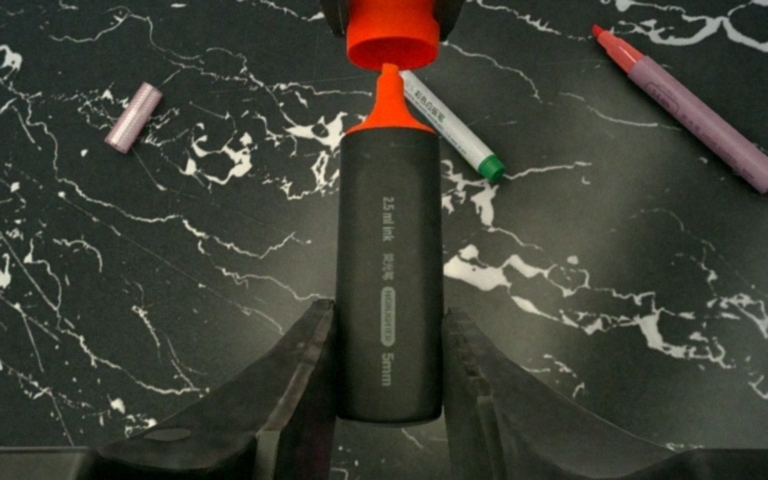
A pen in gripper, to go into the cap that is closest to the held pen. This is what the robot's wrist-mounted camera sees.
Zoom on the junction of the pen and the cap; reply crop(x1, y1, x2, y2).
crop(290, 10, 470, 190)
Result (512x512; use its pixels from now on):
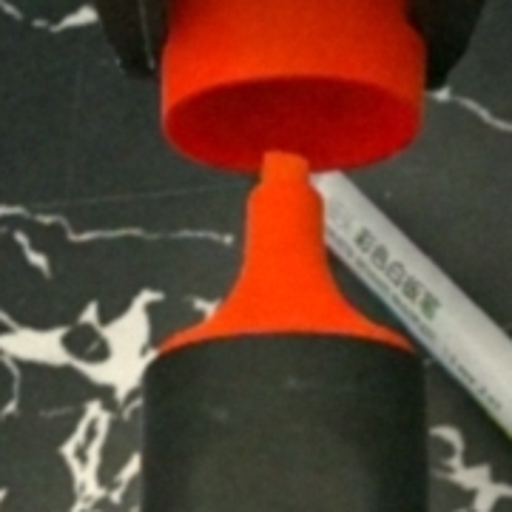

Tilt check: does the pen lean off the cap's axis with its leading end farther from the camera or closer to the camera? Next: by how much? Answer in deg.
farther, 4°

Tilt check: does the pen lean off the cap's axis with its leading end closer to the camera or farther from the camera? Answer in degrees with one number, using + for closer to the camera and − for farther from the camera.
-4

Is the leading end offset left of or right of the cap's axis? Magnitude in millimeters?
left, 0.6 mm

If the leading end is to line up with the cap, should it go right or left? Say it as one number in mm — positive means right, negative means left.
0.6

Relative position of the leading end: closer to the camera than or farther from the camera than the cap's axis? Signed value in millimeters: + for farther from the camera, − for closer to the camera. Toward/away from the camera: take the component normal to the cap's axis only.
0.1

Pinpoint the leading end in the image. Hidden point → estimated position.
[285, 151]

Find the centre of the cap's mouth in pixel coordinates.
[291, 127]

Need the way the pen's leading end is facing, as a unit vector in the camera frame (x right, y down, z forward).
[0.01, -0.92, 0.39]

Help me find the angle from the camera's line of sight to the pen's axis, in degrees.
51°

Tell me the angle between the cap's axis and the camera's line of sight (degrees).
54°

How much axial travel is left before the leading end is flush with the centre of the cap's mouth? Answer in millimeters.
2.8 mm

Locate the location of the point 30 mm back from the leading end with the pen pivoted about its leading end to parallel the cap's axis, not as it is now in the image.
[278, 415]

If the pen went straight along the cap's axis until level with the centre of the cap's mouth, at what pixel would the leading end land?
[286, 128]
